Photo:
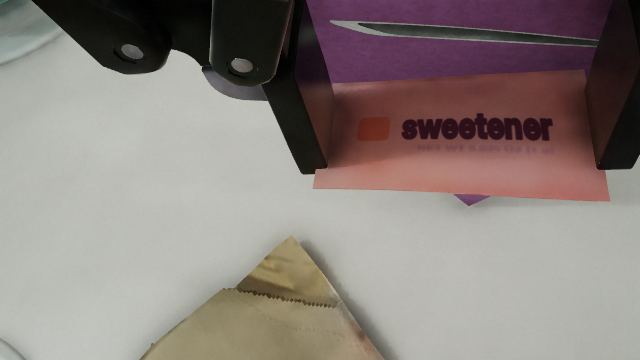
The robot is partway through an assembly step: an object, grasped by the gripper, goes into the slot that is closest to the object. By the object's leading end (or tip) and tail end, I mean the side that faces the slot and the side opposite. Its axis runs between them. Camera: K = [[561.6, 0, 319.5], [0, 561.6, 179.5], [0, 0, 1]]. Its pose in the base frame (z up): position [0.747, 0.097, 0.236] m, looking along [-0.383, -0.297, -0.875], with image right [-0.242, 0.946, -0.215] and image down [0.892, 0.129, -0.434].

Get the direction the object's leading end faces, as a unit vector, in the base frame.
[-0.99, -0.16, -0.05]
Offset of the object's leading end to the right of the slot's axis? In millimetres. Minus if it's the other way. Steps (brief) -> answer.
Leading end at [453, 74], slot at [477, 33]
Gap along the axis ≈ 15.0 mm
Pushed straight in, it lands at [461, 27]
Its miss has a component of 16.9 px to the left
Scale that way ≈ 3.95 px/mm
Offset = 16.9 / 3.95 = 4.3 mm
Answer: -4.3
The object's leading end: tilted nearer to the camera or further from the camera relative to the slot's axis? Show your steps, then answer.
If it were straight, the object would be seen about 54° from end-on
It's seen about 51° from end-on
Its tail end leans 54 - 51 = 3° nearer to the camera, so its leading end points further from the camera
Answer: Further
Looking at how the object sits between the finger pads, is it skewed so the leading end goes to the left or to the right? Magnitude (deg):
0°
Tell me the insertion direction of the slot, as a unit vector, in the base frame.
[-1.00, 0.00, 0.00]
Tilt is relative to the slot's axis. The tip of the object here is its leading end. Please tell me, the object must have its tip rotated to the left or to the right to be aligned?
To the right.
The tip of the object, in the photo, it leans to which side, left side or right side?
left
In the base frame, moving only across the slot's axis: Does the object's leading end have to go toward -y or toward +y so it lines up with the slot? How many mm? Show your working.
Move to the right ≈ 4.3 mm, along [0.00, 1.00, -0.10]
Move further from the camera ≈ 1.9 mm, along [0.00, -0.10, -1.00]
y: 4.3 × 1.0 + 1.9 × -0.1 = 4.1 mm
Answer: +y, 4.1 mm
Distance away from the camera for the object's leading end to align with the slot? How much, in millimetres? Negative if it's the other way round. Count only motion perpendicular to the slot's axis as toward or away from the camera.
1.9
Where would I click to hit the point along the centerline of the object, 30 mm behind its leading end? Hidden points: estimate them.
[454, 180]
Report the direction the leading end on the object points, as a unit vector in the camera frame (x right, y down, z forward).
[0.10, -0.88, 0.47]
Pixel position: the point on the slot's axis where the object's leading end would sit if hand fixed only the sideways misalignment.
[469, 81]
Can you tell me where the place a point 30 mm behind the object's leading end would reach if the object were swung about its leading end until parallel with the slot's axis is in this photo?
[433, 182]
